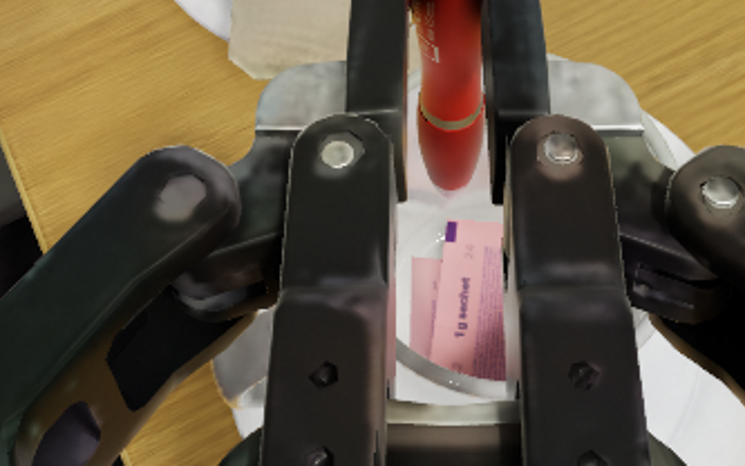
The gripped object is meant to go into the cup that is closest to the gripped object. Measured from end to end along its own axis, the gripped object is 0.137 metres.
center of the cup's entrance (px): (507, 209)
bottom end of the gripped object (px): (450, 190)
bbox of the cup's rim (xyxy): [342, 58, 676, 380]
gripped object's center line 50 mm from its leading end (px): (451, 103)
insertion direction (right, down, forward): [0.03, 0.45, 0.89]
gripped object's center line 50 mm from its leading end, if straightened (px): (453, 106)
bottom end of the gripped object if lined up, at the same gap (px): (513, 175)
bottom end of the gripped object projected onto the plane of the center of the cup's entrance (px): (449, 223)

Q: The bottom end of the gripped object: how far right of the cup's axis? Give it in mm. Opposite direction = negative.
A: -13.9

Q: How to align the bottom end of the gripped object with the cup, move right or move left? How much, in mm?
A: right, 13.9 mm

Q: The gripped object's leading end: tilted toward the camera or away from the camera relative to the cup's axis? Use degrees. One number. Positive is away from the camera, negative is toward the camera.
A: -1

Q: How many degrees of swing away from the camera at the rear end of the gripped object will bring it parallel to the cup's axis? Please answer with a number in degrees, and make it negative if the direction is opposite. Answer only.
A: -1

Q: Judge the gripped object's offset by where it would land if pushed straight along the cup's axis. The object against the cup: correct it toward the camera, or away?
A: away

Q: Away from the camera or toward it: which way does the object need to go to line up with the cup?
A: away

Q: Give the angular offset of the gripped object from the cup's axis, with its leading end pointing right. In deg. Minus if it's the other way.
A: +1

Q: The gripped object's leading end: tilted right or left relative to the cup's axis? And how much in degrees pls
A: right, 1°
